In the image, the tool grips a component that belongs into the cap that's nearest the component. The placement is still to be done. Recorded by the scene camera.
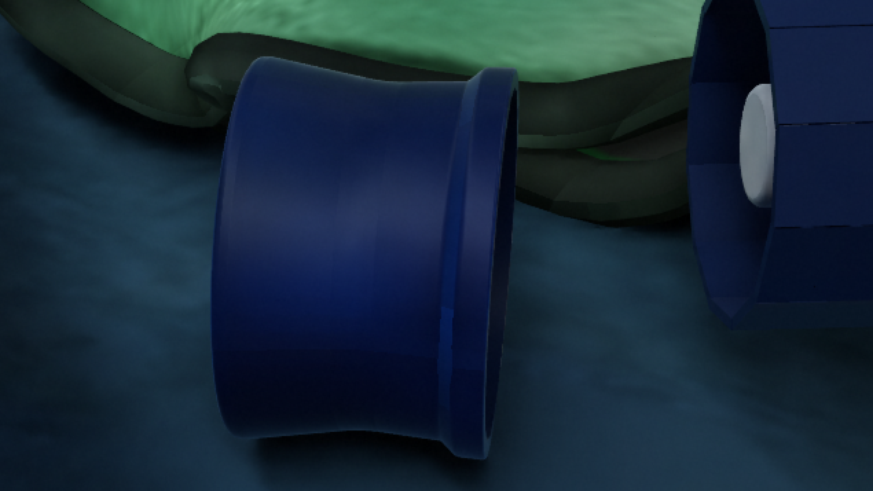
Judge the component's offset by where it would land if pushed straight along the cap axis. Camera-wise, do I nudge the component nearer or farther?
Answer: farther
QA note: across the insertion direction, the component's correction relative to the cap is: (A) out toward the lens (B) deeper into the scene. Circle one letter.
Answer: B
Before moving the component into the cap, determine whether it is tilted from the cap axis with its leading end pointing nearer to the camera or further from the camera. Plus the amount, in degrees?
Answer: nearer, 10°
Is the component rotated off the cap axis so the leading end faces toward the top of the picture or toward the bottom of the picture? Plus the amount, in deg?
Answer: down, 5°
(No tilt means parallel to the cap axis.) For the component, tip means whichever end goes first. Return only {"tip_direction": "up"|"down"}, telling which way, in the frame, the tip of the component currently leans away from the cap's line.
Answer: {"tip_direction": "down"}
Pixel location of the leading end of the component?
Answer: (726, 147)
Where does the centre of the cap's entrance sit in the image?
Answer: (501, 265)
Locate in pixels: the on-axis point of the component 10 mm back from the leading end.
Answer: (814, 145)
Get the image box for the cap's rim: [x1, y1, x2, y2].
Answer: [485, 88, 517, 439]
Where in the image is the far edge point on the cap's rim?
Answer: (510, 260)
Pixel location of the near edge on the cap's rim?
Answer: (492, 271)
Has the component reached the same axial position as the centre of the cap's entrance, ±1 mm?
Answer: no
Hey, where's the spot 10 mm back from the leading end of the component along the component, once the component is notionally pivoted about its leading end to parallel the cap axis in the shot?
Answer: (817, 152)
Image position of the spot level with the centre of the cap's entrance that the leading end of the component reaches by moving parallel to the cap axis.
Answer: (508, 135)
